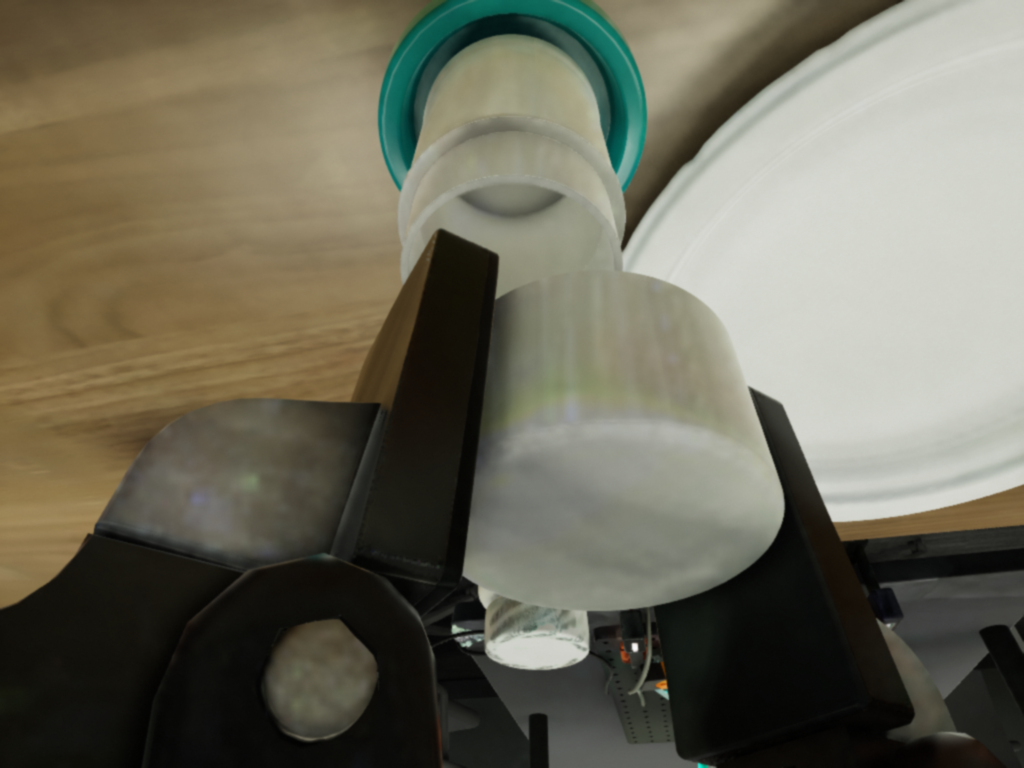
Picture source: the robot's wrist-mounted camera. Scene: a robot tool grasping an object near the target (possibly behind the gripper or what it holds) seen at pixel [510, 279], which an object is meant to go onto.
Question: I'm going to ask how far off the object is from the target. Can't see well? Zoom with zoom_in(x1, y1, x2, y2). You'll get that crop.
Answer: zoom_in(280, 40, 820, 580)
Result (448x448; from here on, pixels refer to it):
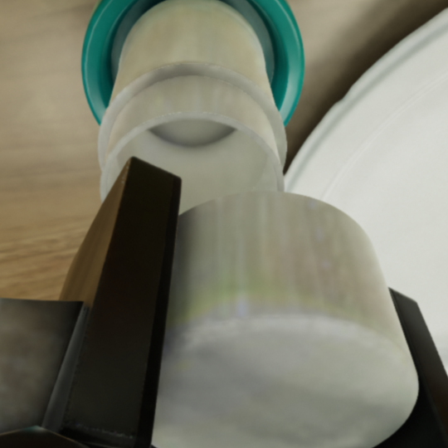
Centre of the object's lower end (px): (254, 288)
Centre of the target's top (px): (191, 198)
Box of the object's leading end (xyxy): [137, 189, 377, 358]
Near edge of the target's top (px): (183, 110)
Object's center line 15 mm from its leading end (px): (263, 379)
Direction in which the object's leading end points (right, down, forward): [0.02, -0.71, 0.70]
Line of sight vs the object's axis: 46 degrees

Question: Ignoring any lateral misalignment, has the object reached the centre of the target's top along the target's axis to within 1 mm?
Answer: No
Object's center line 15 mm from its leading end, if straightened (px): (264, 380)

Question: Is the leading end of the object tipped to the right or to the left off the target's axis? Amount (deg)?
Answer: Right, 1 degree

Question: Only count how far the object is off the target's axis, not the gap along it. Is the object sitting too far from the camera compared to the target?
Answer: Yes

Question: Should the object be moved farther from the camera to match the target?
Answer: No
